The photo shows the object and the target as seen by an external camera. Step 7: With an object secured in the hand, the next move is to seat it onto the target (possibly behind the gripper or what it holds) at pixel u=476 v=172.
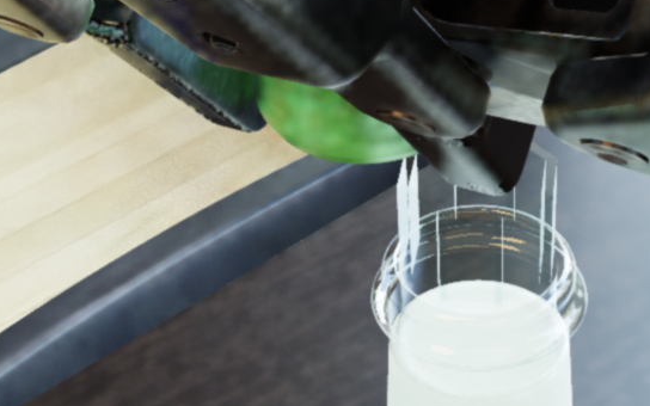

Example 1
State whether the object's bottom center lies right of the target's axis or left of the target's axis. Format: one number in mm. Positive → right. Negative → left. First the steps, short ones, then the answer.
Bottom at (369,87), target at (476,172)
Gap along the axis ≈ 19.5 mm
Pushed straight on, it lands at (377,226)
Its miss has a component of 100.6 px left
Scale that way ≈ 8.28 px/mm
Offset = 100.6 / 8.28 = 12.1 mm
=> -12.1

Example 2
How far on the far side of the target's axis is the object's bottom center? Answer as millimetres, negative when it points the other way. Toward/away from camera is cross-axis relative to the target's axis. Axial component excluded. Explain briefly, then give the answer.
Bottom at (369,87), target at (476,172)
Gap along the axis ≈ 19.5 mm
Pushed straight on, it lands at (377,226)
Its miss has a component of 50.3 px towards the camera
Scale that way ≈ 4.94 px/mm
Offset = 50.3 / 4.94 = 10.2 mm
=> -10.2

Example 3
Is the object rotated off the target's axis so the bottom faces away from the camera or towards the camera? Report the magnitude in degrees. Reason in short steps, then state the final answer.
If it were straight, the object would be seen about 58° from end-on
It's seen about 49° from end-on
Its top leans 58 - 49 = 9° towards the camera, so its bottom points away from the camera
=> away, 9 deg
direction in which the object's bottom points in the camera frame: [0.09, 0.69, 0.71]
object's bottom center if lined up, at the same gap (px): (475,36)
